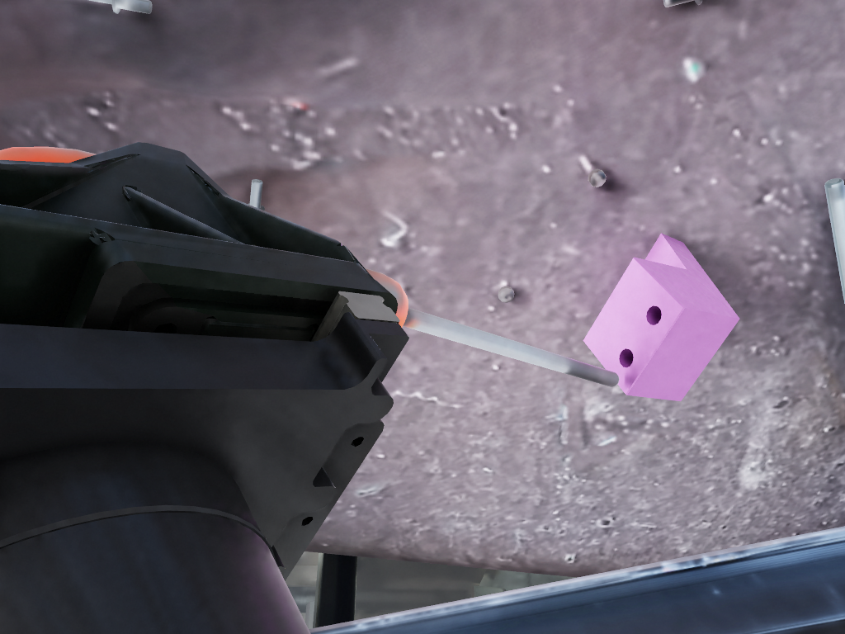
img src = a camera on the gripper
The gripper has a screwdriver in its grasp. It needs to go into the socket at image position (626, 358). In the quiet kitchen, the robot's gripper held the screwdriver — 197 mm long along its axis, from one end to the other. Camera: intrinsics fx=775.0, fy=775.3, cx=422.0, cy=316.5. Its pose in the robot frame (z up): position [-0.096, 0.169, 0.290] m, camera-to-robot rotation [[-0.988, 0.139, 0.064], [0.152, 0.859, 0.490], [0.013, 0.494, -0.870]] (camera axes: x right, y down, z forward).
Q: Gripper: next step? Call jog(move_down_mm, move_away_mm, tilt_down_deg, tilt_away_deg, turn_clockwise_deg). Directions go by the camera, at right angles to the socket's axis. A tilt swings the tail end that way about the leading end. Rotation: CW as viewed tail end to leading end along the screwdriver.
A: jog(-8.2, 1.8, 8, 1, 0)
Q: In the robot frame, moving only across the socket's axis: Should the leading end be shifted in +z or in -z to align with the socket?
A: -z
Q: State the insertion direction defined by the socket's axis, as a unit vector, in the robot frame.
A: [-0.81, 0.48, -0.34]
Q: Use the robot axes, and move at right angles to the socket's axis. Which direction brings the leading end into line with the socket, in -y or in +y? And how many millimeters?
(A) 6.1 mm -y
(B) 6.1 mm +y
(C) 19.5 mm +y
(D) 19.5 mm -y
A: A
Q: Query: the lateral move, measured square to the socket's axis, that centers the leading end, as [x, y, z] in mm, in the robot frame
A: [-1.2, -6.1, -5.6]
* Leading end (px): (615, 380)
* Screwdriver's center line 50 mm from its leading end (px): (500, 344)
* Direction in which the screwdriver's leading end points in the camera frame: [0.83, 0.26, 0.48]
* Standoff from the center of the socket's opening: 5.3 mm
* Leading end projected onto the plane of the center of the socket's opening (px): (627, 381)
